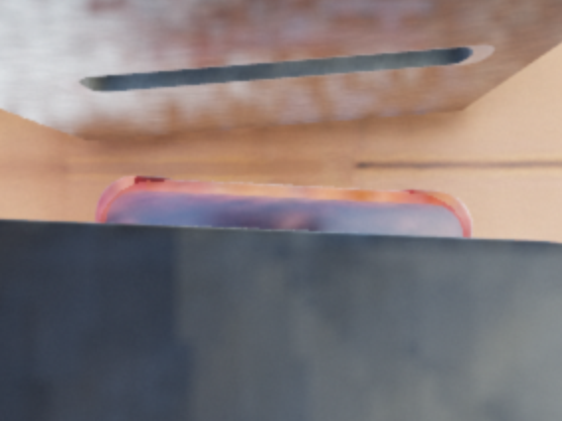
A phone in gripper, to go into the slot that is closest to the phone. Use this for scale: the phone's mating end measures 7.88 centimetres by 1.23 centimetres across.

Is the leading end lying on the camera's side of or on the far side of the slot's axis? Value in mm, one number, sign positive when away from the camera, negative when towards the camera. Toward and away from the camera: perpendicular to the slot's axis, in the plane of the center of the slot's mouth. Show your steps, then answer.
Leading end at [289, 183], slot at [278, 70]
Gap along the axis ≈ 24.0 mm
Pushed straight in, it lands at [279, 65]
Its miss has a component of 5.4 px towards the camera
Scale that way ≈ 1.07 px/mm
Offset = 5.4 / 1.07 = 5.0 mm
=> -5.0
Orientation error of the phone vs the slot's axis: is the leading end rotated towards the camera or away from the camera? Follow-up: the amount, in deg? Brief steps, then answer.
If it were straight, the phone would be seen about 87° from end-on
It's seen about 85° from end-on
Its back end leans 87 - 85 = 2° towards the camera, so its leading end points away from the camera
=> Away, 2 degrees
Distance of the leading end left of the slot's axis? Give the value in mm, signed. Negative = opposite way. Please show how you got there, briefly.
Leading end at [289, 183], slot at [278, 70]
Gap along the axis ≈ 24.0 mm
Pushed straight in, it lands at [279, 65]
Its miss has a component of 1.8 px right
Scale that way ≈ 4.79 px/mm
Offset = 1.8 / 4.79 = 0.4 mm
=> -0.4
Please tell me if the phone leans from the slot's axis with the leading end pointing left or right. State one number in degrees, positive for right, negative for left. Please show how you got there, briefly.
Leading end at [289, 183]
10 mm back along its center line: [287, 231]
If it were straight, that would be at [293, 231]
The difference has a component of 6.1 px left
At about 4.72 px/mm, that's 6.1 / 4.72 = 1.3 mm
Its back end leans asin(1.3 / 10) = 7° that way, so its leading end points right
=> +7
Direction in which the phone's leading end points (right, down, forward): [0.05, -0.99, -0.11]
